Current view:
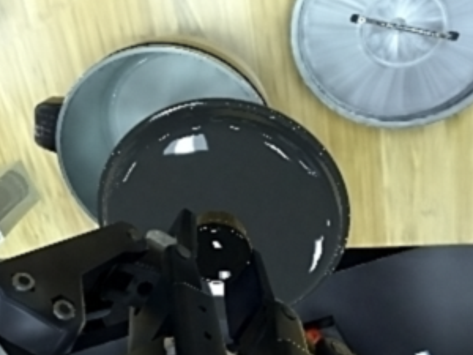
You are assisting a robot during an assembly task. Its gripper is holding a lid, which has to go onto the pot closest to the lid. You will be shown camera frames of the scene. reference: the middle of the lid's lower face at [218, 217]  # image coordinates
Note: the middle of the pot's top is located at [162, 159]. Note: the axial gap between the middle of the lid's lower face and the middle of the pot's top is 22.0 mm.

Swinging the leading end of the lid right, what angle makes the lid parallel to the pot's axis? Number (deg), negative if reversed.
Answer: +3

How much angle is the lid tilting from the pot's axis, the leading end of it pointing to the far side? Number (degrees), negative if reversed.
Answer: +3

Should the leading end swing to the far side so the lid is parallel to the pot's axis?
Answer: no

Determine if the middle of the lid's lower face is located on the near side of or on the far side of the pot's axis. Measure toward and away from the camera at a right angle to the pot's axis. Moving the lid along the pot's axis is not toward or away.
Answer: far side

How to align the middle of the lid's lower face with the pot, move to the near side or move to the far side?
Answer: near side

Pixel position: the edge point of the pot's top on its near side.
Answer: [192, 50]

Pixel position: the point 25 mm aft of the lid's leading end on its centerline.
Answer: [216, 250]

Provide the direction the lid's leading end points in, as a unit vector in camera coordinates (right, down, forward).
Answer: [0.13, -0.27, 0.95]

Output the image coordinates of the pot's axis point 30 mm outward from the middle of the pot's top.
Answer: [148, 188]

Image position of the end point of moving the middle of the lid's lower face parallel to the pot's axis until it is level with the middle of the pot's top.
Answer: [222, 193]
